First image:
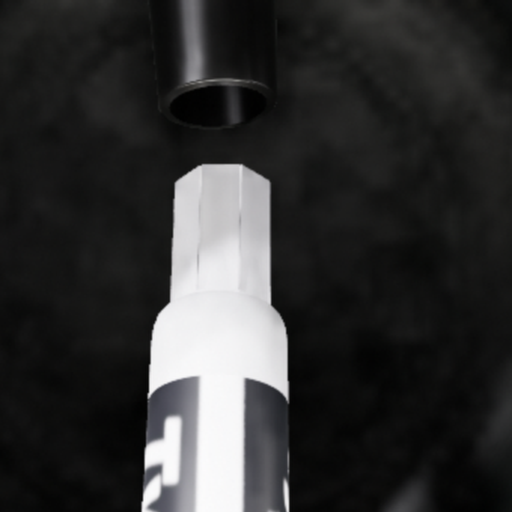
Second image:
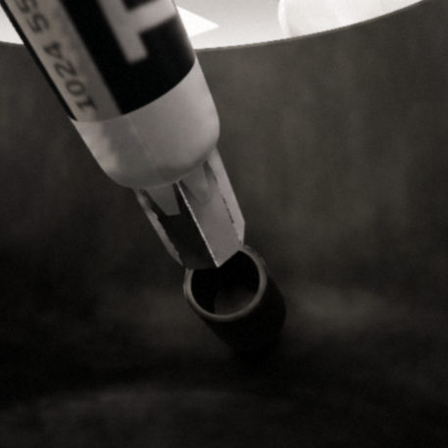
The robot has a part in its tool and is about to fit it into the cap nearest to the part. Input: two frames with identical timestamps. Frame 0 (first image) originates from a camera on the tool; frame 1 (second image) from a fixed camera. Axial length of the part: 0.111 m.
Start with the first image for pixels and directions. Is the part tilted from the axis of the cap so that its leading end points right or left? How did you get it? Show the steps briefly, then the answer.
Leading end at (223, 193)
30 mm back along its center line: (218, 401)
If it were straight, that would be at (236, 419)
The difference has a component of 16.4 px left
At about 7.97 px/mm, that's 16.4 / 7.97 = 2.1 mm
Its tail end leans asin(2.1 / 30) = 4° that way, so its leading end points right
Answer: right

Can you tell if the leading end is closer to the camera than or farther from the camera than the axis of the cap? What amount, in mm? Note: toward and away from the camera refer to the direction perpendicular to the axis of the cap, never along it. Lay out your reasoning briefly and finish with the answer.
The first image: leading end at (223, 193), cap at (218, 106)
The second image: leading end at (207, 238), cap at (224, 281)
Let g be the gap along the axis, d the offset away from the first image's camera, and s the offset to the right in the first image
s ≈ 0.0 mm
In the first image it looks 10.8 mm out along the axis: 0.92 g + 0.39 d = 10.8
In the second image it looks 7.2 mm out along the axis: 0.38 g - 0.74 d - 0.56 s = 7.2
Solving: g = 13.0 mm, d = -3.0 mm
Answer: closer, 3.0 mm

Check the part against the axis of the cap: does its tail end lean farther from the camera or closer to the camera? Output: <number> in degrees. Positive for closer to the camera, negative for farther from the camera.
16
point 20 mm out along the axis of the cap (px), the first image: (226, 251)
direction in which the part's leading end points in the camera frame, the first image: [0.02, -0.94, 0.34]
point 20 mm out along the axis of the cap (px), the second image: (193, 239)
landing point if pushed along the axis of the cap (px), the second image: (225, 265)
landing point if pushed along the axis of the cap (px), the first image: (217, 96)
